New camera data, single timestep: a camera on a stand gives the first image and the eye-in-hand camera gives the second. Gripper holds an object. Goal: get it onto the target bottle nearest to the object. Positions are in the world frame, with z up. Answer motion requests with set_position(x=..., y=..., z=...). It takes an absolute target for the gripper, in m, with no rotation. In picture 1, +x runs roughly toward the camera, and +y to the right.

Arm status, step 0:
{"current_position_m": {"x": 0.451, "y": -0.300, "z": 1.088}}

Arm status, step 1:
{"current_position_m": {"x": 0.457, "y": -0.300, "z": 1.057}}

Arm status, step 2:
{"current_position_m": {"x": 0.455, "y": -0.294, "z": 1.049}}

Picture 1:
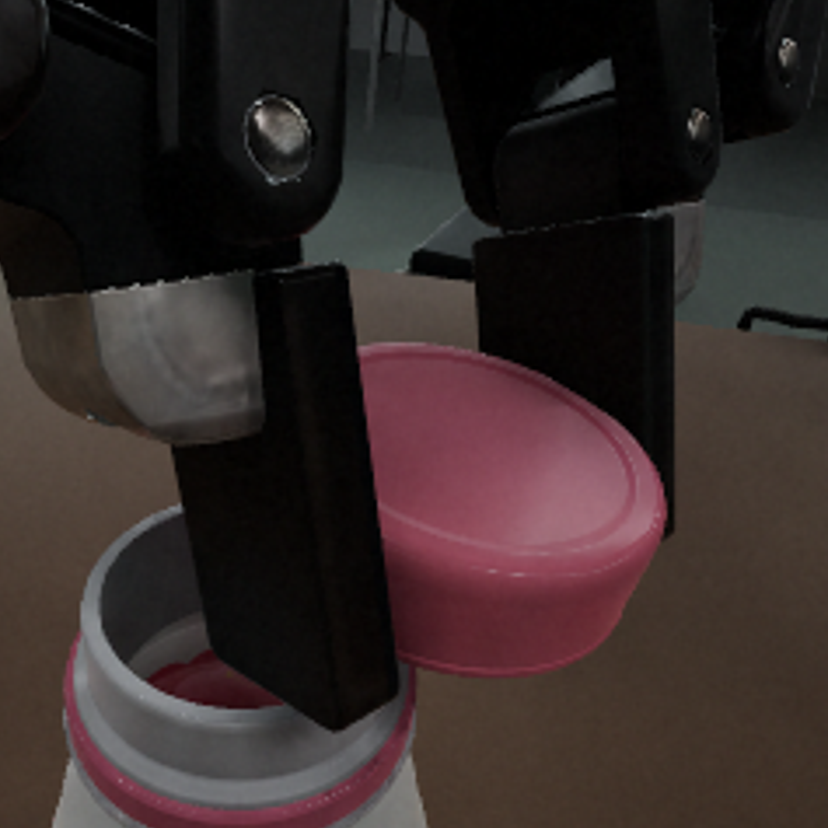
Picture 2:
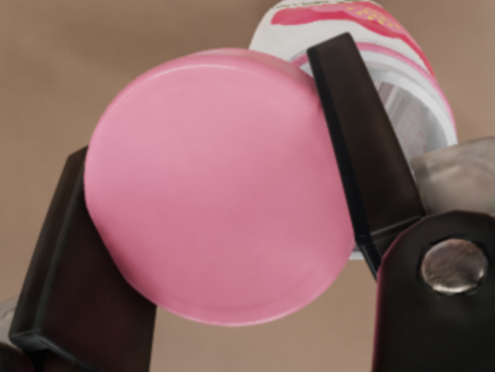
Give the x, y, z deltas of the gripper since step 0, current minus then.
{"x": 0.004, "y": 0.006, "z": -0.039}
